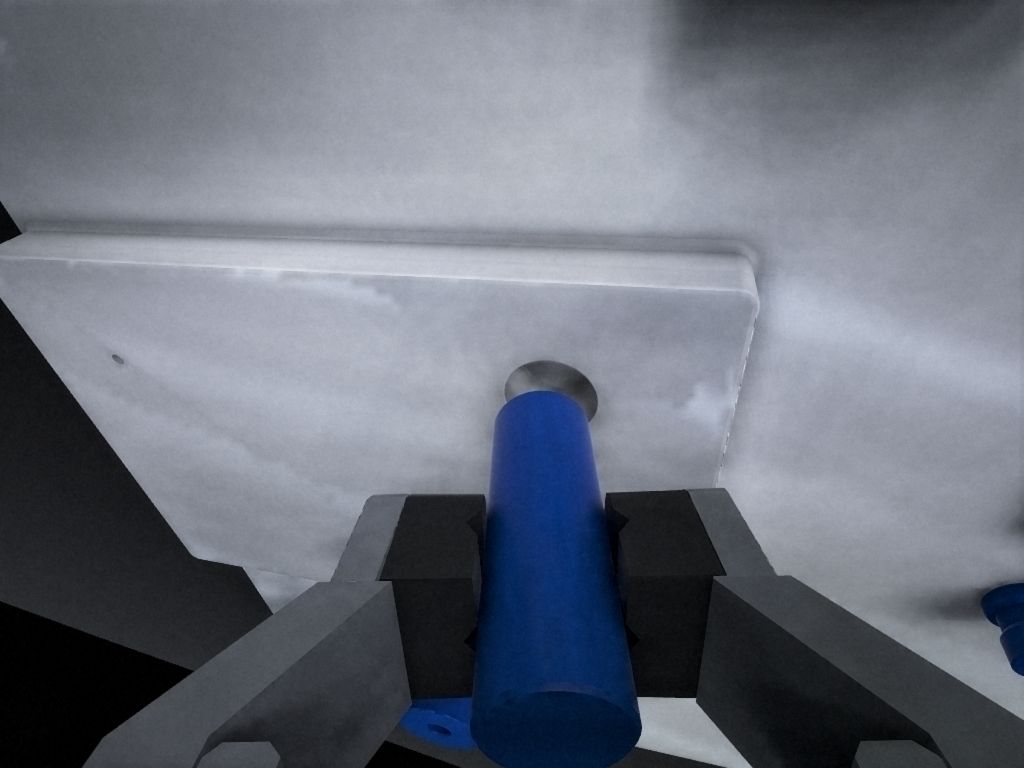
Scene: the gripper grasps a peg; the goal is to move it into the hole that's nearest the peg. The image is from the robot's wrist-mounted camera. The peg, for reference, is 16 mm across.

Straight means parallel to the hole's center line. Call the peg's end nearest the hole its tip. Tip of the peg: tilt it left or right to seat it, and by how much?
Right by 11°

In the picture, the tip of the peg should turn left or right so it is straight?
right

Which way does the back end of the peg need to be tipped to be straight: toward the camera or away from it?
The back end needs to be tipped away from the camera.

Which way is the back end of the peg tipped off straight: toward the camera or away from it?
The back end is tipped toward the camera.

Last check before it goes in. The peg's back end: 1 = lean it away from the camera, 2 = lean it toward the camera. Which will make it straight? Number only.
1
